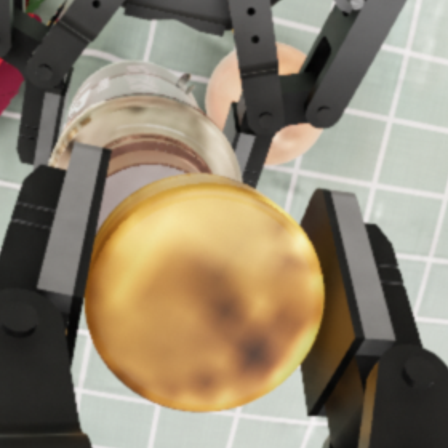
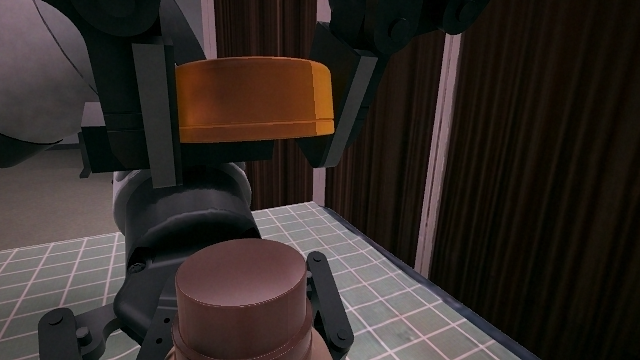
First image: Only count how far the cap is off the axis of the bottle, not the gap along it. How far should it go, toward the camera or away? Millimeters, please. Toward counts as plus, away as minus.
-1.1 mm

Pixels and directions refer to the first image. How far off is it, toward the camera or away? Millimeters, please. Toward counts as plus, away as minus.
+1.1 mm

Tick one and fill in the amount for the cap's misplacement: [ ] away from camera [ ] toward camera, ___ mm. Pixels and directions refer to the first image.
Toward camera, 1.1 mm

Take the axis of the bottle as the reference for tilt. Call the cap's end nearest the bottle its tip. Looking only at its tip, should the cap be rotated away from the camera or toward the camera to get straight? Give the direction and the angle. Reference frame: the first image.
Toward the camera, 8°

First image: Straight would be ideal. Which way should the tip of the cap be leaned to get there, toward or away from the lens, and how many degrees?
Toward the lens, 8°

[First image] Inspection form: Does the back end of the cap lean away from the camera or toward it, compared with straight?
The back end leans 8° toward the camera.

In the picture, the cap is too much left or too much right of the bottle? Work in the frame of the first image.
Too much right

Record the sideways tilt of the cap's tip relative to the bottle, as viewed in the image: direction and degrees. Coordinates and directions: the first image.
Left, 2°

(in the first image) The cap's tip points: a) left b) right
a

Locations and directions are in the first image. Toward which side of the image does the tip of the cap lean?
Left
